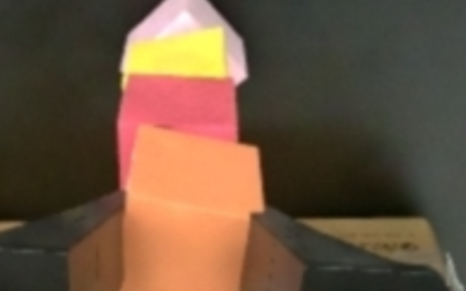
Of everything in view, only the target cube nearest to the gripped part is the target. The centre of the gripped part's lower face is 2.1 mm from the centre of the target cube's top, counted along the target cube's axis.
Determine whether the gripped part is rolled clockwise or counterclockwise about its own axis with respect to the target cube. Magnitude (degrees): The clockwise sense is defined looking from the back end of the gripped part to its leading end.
Clockwise, 11°
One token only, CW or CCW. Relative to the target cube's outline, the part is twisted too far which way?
CW
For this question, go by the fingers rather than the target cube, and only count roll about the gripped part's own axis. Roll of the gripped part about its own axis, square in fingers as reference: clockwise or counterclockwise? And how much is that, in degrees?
Clockwise, 10°
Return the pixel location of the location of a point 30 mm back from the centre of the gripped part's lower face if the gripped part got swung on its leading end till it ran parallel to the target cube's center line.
[183, 245]
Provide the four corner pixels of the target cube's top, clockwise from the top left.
[117, 123], [239, 127], [229, 227], [121, 223]
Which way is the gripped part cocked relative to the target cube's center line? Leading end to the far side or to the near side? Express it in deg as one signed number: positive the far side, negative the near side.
-1
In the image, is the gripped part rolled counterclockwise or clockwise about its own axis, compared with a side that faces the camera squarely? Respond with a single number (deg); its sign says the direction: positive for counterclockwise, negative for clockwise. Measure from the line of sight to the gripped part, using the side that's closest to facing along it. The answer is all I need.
-11
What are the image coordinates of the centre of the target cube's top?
[176, 178]
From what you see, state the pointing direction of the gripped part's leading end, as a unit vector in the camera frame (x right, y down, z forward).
[0.03, -0.65, 0.76]
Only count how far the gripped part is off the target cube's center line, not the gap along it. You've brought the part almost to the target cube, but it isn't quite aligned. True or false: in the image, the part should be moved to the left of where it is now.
True
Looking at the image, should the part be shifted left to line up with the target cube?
Yes
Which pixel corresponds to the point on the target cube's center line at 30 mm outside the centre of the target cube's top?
[173, 240]
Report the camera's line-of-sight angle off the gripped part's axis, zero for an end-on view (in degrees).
35°
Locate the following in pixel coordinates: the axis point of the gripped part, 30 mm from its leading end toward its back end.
[183, 247]
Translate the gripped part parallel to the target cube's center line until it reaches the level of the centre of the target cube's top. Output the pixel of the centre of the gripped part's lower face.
[186, 178]
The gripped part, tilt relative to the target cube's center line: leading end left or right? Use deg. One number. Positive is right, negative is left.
0
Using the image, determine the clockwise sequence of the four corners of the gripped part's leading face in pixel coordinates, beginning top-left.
[139, 121], [258, 146], [227, 235], [120, 215]
